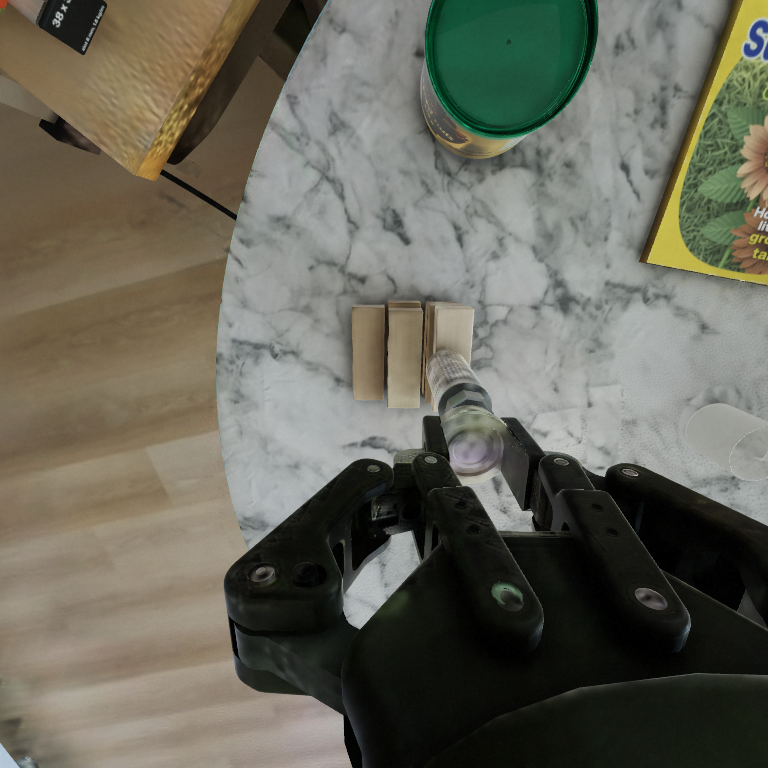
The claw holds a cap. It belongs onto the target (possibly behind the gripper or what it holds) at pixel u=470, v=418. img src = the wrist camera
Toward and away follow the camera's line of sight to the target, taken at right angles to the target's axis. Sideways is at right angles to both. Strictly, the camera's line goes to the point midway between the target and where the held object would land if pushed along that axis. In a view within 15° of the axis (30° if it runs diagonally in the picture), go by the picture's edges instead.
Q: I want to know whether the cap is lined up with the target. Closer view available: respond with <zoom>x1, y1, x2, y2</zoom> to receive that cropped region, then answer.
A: <zoom>380, 370, 510, 500</zoom>
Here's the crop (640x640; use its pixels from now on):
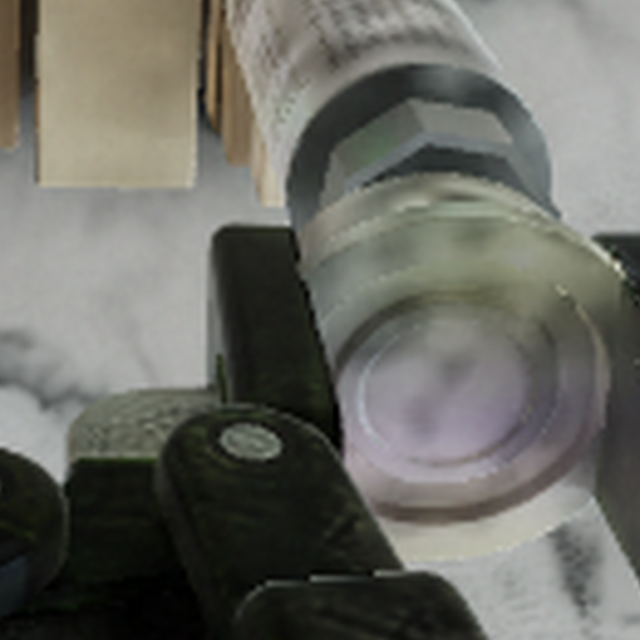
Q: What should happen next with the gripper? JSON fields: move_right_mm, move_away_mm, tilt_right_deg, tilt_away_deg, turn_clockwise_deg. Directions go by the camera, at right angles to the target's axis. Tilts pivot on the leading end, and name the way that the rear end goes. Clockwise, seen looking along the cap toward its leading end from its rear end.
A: {"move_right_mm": 4.8, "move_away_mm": 6.0, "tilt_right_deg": 4, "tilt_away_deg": -7, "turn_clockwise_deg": 0}
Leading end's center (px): (421, 310)
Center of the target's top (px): (443, 238)
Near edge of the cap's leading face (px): (360, 185)
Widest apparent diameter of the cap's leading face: 326 px
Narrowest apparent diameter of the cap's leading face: 265 px
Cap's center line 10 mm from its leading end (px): (441, 377)
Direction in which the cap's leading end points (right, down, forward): [0.01, -0.45, 0.89]
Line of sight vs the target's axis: 26 degrees
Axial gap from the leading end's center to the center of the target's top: 23.5 mm
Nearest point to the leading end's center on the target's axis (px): (496, 344)
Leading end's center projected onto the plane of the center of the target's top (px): (377, 208)
